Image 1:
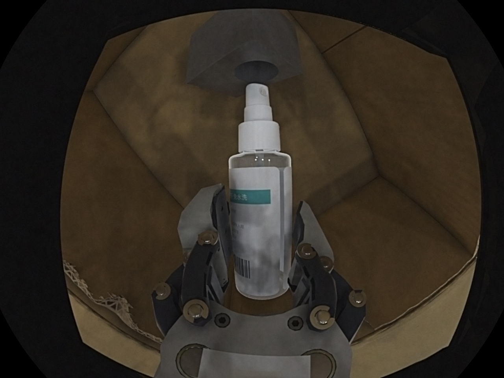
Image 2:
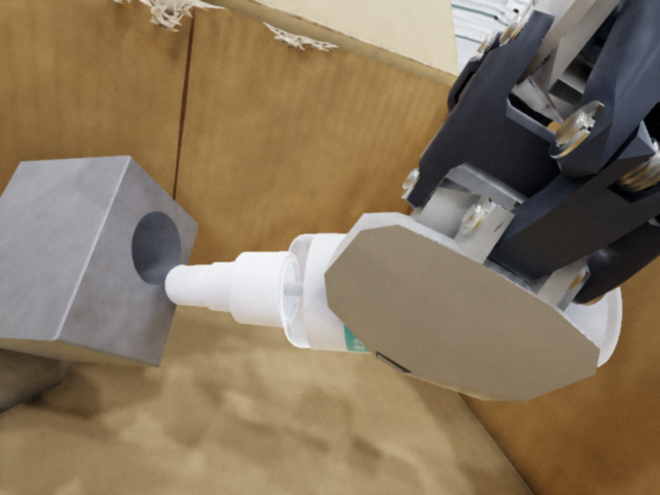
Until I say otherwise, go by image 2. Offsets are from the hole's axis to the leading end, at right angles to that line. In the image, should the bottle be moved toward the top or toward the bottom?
Top
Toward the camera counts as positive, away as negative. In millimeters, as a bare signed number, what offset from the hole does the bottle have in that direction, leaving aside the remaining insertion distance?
-6.9
